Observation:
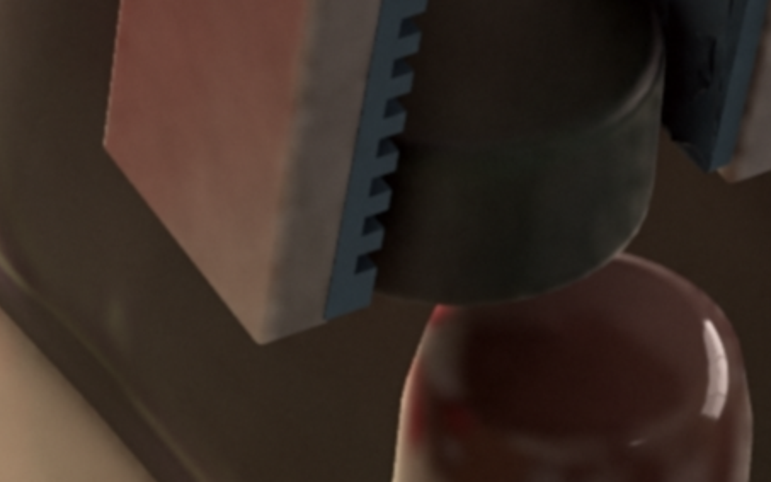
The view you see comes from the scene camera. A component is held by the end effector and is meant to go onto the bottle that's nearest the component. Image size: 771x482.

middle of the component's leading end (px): [445, 177]
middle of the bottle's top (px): [584, 341]
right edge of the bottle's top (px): [723, 353]
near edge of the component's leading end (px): [432, 310]
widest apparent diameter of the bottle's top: 276 px
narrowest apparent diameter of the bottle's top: 195 px
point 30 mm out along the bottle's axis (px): [612, 59]
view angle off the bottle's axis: 45°
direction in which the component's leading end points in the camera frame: [-0.05, 0.76, 0.65]
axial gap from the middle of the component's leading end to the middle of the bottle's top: 0.0135 m
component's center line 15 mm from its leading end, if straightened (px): [457, 34]
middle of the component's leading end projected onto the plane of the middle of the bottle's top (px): [435, 301]
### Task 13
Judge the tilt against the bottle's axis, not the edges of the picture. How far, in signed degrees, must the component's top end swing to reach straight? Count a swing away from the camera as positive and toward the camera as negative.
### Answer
-5°
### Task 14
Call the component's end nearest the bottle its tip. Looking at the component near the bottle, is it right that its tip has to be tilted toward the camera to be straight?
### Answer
No
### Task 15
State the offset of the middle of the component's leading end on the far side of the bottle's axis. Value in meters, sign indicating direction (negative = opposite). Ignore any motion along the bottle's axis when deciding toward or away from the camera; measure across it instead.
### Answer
+0.0028
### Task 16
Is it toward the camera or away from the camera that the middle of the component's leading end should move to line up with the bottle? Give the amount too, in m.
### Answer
toward, 0.0028 m
